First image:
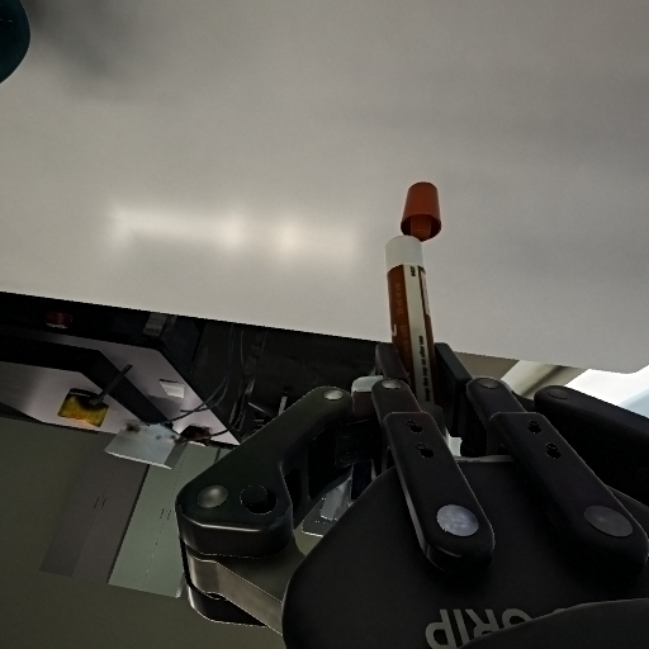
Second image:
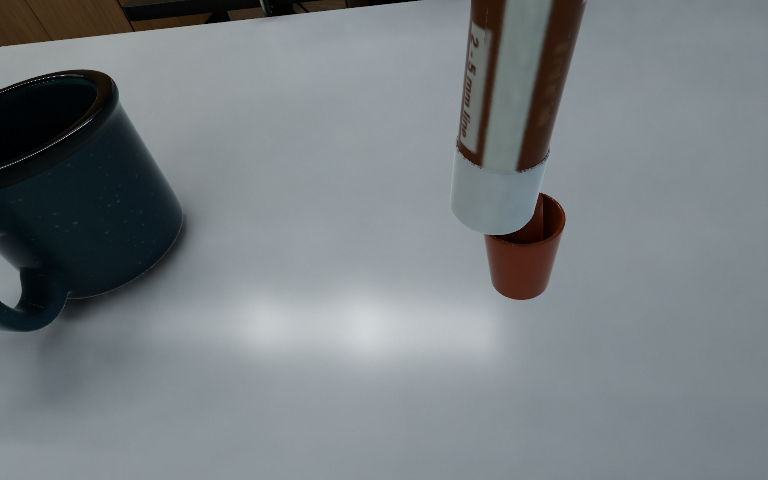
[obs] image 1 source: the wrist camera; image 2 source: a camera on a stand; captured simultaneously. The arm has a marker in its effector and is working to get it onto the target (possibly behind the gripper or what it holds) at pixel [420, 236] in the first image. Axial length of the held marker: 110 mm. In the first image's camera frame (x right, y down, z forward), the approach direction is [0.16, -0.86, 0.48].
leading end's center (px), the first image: (402, 247)
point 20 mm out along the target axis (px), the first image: (418, 270)
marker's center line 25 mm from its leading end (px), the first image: (407, 290)
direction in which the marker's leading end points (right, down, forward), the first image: [0.02, -0.87, 0.50]
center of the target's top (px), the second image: (523, 198)
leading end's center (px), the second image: (490, 207)
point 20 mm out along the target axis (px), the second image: (526, 123)
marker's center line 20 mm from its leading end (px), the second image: (504, 129)
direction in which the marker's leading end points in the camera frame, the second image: [0.03, 0.68, 0.73]
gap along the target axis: 2.8 mm
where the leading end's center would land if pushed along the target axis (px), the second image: (491, 216)
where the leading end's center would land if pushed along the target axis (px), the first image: (403, 242)

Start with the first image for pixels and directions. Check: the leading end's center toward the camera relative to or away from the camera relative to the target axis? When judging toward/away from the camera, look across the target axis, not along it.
away

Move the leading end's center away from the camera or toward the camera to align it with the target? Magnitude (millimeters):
4.7 mm toward

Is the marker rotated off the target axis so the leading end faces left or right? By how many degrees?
8 deg left

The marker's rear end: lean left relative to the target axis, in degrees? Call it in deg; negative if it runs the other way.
-8
